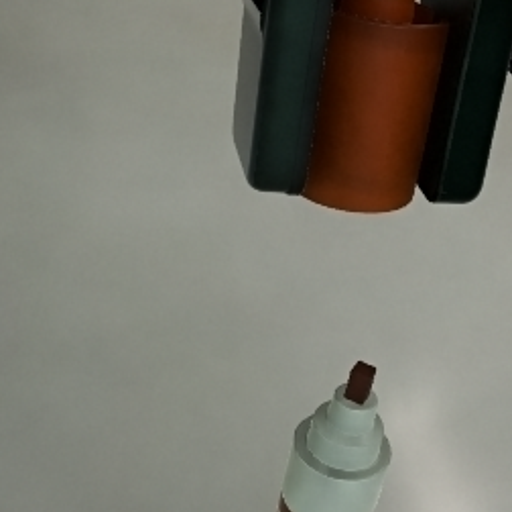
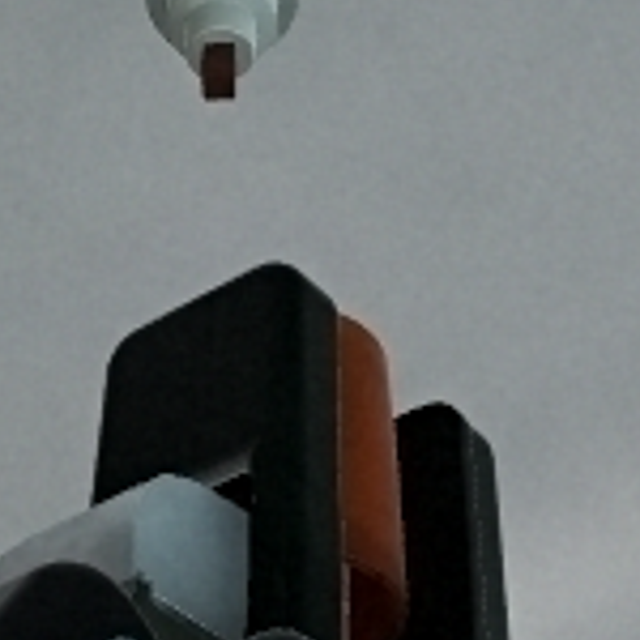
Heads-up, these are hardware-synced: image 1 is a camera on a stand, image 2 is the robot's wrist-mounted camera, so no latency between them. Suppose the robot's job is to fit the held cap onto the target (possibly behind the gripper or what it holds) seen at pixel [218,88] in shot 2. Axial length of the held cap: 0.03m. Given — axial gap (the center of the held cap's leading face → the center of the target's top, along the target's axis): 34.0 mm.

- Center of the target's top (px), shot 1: [364, 368]
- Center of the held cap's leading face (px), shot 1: [351, 187]
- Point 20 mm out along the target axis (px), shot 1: [392, 268]
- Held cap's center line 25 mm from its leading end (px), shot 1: [377, 12]
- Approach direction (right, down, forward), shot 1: [-0.25, 0.85, 0.47]
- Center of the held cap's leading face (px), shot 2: [291, 365]
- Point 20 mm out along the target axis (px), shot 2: [213, 209]
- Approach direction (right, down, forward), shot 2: [0.04, -0.55, 0.84]
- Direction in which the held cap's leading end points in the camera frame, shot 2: [0.06, -0.63, 0.78]
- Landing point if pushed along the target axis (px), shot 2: [287, 140]
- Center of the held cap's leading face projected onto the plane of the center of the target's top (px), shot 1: [306, 372]

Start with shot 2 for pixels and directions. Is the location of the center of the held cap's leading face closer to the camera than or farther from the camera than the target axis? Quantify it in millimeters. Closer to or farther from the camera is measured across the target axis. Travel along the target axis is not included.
Farther, 7.0 mm

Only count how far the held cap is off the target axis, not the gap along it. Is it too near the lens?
No

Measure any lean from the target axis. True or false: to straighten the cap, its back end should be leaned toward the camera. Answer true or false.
true

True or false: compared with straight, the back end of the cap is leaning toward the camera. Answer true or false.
false

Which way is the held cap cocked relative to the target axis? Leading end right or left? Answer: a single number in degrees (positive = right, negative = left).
+1.0

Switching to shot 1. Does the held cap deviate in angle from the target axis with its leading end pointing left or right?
Right
